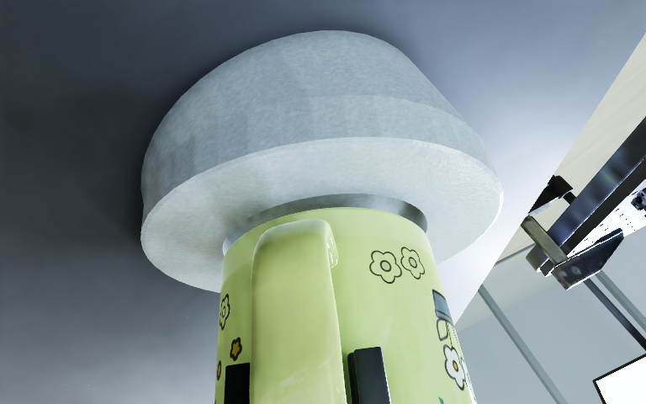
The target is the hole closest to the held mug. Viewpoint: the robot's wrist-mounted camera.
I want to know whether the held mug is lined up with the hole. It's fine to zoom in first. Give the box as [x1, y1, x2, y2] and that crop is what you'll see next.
[80, 34, 450, 404]
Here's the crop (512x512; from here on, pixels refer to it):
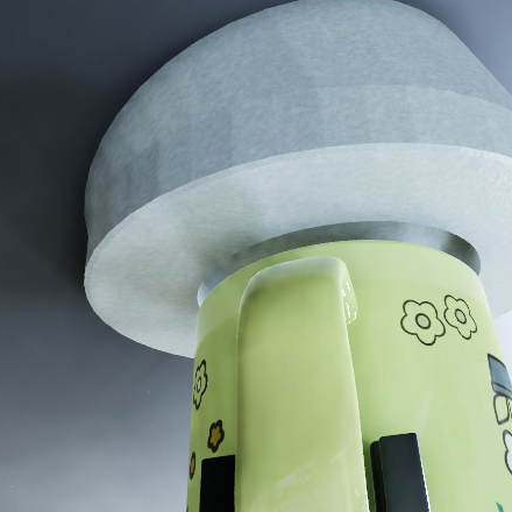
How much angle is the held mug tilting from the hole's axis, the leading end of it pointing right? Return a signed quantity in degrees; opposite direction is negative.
1
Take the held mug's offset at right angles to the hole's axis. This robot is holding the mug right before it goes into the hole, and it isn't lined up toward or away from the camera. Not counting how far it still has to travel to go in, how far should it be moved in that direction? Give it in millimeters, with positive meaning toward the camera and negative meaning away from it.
-6 mm
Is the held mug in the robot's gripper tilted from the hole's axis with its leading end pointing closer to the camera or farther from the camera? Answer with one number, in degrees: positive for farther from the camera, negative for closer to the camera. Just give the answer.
5
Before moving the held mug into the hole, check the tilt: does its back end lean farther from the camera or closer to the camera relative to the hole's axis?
closer
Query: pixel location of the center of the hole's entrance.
(341, 293)
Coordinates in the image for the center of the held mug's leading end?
(341, 316)
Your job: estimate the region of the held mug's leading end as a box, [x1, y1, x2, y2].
[197, 237, 482, 370]
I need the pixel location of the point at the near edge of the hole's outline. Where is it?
(332, 224)
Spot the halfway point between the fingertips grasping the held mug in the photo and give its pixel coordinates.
(321, 473)
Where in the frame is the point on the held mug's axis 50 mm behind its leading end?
(362, 499)
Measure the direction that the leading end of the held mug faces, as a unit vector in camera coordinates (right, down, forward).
[-0.10, -0.82, 0.56]
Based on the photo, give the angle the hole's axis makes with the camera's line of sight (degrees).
67 deg
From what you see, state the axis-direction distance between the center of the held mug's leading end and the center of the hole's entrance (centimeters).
1.0 cm
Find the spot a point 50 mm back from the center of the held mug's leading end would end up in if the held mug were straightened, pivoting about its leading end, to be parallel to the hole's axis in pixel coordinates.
(366, 501)
